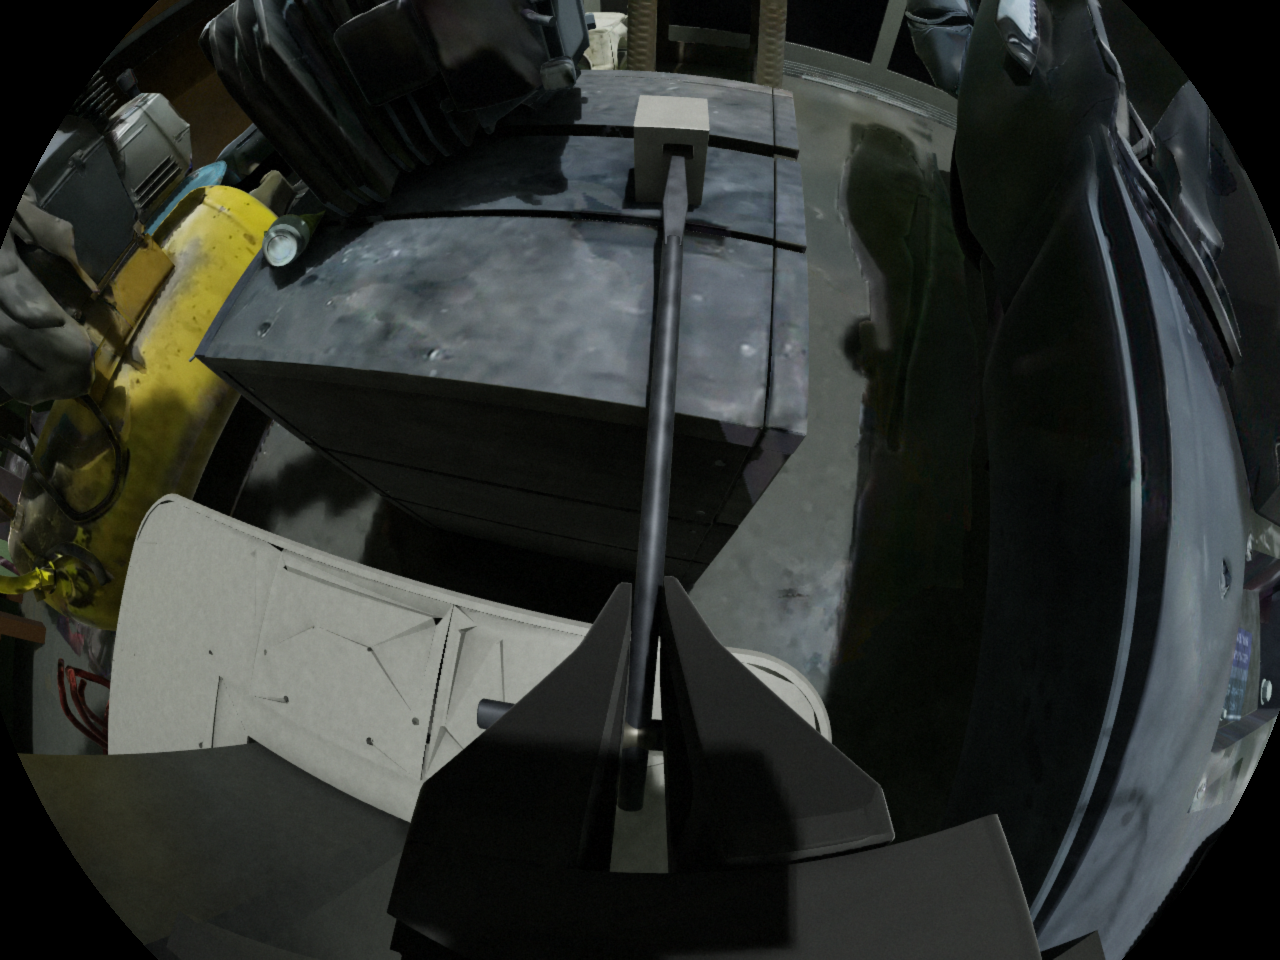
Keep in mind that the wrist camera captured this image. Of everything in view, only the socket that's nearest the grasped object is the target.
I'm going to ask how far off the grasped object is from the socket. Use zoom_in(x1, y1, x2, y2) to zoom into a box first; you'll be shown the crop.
zoom_in(640, 130, 740, 230)
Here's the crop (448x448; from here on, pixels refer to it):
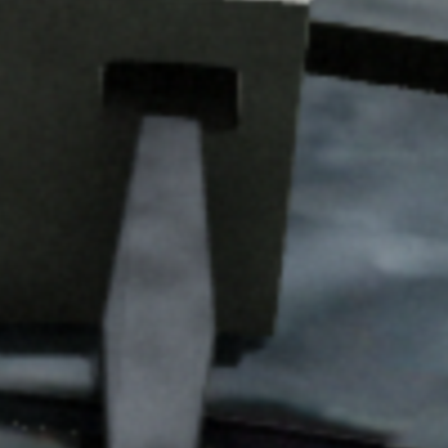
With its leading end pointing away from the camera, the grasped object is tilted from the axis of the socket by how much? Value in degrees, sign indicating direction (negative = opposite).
-7
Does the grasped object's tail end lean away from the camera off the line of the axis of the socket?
yes
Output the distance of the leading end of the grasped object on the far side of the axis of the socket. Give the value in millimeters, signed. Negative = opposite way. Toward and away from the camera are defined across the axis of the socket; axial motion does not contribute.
2.2
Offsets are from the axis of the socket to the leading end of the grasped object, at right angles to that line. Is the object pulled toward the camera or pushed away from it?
pushed
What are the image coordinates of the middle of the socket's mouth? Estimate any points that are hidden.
(169, 96)
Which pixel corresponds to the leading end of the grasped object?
(170, 119)
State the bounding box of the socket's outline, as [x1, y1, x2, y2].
[98, 58, 243, 134]
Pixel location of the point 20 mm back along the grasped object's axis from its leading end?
(162, 258)
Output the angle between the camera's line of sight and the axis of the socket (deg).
29
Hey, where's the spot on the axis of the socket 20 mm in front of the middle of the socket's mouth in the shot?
(164, 211)
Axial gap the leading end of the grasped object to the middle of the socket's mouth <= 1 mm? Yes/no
yes
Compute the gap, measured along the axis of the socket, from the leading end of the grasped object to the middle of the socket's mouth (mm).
0.5
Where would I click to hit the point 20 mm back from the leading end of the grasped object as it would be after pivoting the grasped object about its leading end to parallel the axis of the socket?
(165, 236)
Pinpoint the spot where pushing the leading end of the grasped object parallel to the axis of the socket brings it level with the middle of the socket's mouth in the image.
(170, 116)
